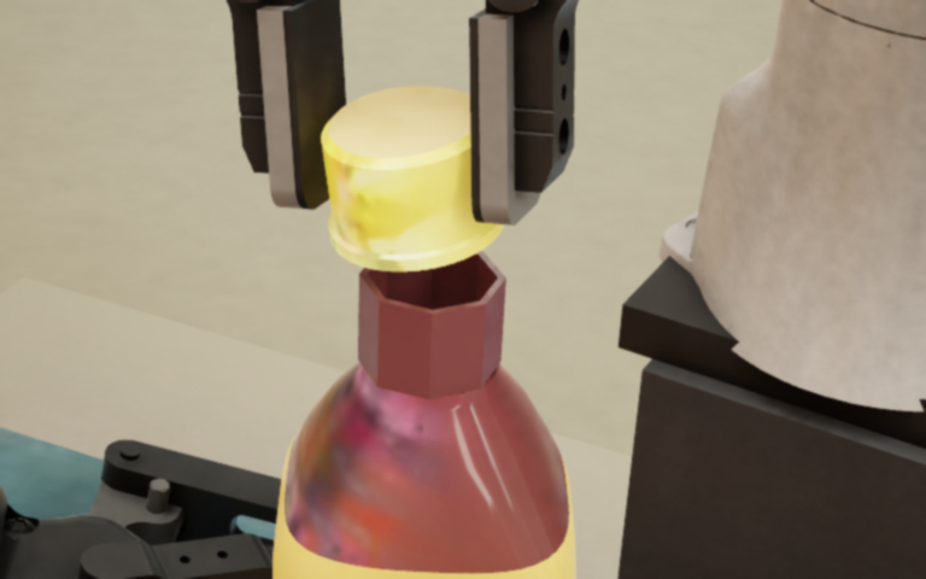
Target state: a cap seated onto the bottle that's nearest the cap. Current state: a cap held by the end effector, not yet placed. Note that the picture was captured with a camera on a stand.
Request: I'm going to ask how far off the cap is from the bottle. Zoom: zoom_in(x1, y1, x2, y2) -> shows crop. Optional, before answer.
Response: zoom_in(240, 80, 550, 390)
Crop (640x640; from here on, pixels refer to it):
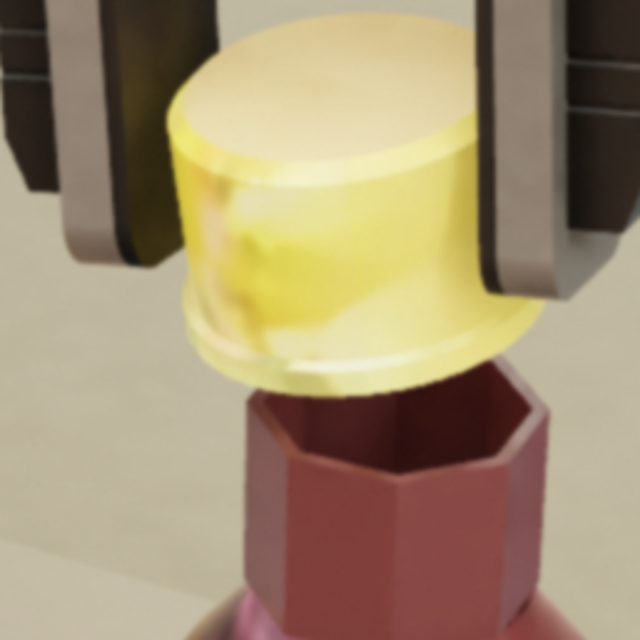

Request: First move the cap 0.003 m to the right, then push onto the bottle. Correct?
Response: No. Swing the cap's top 9° to the right and 3° further from the camera, pivoting on its lower end. Then make that move, and slide it straight on.
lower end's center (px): [367, 303]
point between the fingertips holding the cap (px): [346, 187]
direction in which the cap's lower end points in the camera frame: [0.10, 0.83, 0.55]
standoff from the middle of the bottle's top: 0.010 m
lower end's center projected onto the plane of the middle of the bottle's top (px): [364, 397]
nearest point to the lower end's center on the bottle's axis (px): [401, 309]
